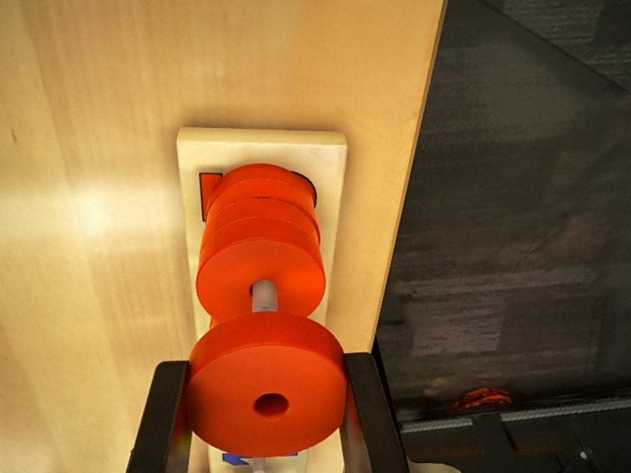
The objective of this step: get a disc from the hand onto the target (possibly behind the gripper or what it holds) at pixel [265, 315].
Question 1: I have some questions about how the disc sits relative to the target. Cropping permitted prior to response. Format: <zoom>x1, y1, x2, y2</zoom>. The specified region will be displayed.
<zoom>150, 200, 380, 430</zoom>
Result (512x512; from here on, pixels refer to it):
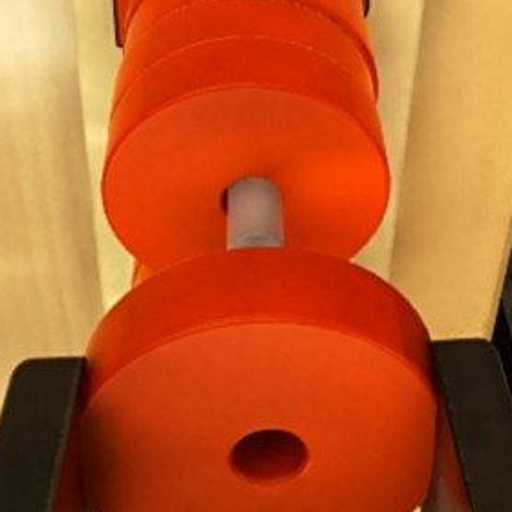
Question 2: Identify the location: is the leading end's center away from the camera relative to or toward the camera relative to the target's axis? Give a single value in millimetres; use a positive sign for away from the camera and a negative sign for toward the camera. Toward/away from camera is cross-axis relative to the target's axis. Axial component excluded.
-2.1
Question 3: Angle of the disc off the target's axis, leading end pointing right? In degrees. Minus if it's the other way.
0.5
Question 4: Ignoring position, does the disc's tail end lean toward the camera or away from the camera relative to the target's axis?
toward
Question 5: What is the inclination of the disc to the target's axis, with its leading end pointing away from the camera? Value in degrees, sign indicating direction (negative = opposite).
5.6
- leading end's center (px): (261, 379)
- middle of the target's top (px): (255, 256)
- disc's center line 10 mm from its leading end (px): (262, 456)
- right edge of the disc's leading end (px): (434, 371)
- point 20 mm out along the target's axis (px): (258, 393)
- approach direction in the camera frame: [-0.10, -0.60, 0.79]
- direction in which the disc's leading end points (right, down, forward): [-0.09, -0.52, 0.85]
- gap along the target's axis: 19.7 mm
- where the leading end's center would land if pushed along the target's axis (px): (258, 244)
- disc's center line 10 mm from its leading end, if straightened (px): (263, 462)
